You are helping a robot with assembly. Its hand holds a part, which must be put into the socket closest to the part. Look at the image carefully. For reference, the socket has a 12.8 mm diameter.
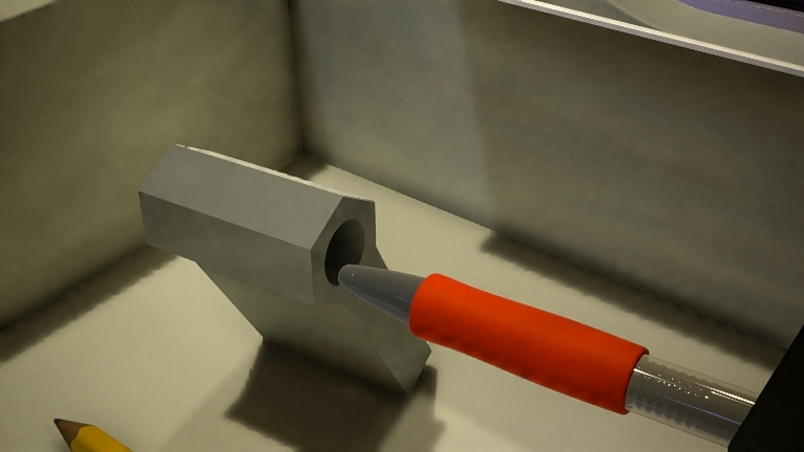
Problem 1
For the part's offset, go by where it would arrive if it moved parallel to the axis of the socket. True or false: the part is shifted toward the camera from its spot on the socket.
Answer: True

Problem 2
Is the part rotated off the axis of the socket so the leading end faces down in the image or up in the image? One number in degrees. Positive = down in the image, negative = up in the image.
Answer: -1

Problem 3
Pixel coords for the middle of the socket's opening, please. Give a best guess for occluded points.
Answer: [345, 252]

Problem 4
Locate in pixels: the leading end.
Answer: [343, 274]

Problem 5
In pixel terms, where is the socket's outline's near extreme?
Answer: [328, 246]

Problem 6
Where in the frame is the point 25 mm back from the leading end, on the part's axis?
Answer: [464, 318]

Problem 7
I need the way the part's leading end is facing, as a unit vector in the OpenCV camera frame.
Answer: [-0.84, -0.28, 0.46]

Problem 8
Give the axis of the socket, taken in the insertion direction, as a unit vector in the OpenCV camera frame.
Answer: [-0.84, -0.26, 0.47]

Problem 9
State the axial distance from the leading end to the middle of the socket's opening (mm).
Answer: 2.8

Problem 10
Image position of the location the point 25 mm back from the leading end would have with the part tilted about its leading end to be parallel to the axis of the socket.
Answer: [464, 316]
